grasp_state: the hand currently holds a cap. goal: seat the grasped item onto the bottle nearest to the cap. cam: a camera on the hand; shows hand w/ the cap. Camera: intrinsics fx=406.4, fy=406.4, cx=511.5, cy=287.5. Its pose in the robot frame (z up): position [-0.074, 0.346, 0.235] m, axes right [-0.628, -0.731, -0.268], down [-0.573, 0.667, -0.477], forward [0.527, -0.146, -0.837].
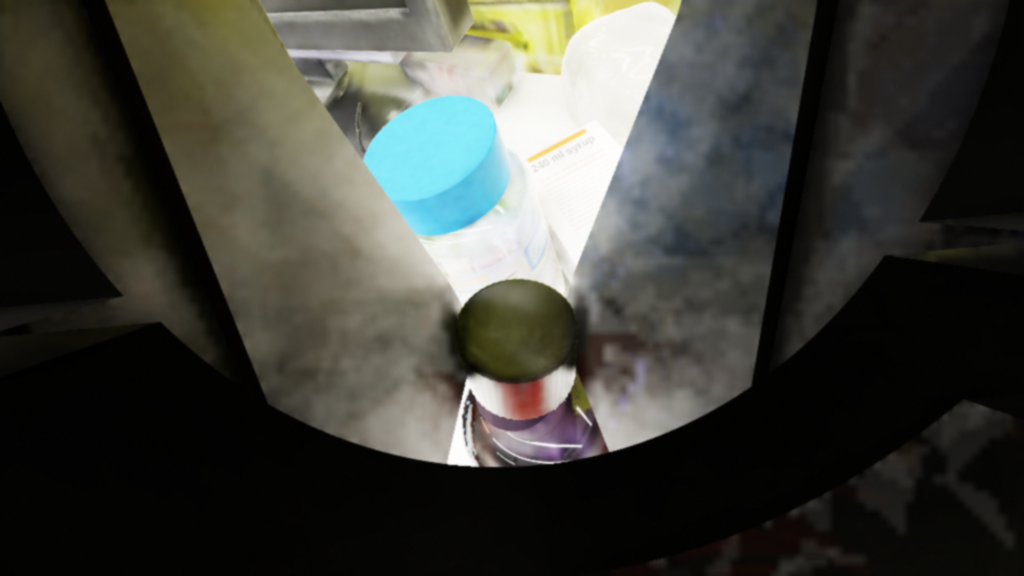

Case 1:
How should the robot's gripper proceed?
Tilt the cap's tail end 12 degrees left and 8 degrees toward the bottom of the picture, pivoting on its leading end. Shift the cap 3.4 mm left and 2.9 mm toward the bottom of the picture. Then slide it straight on.

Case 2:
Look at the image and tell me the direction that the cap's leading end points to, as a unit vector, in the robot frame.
[0.02, 0.25, -0.97]

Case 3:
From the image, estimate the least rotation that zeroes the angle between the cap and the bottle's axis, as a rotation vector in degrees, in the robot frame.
[-14, 1, 0]

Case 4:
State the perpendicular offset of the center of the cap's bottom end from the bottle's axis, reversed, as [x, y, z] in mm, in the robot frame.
[0.0, 4.5, 0.0]
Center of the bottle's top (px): [515, 387]
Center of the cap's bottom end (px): [521, 367]
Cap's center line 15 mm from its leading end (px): [517, 336]
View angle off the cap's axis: 27 degrees
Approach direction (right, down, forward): [0.27, 0.48, 0.84]
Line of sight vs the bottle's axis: 22 degrees
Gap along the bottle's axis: 6.7 mm
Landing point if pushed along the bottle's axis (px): [527, 375]
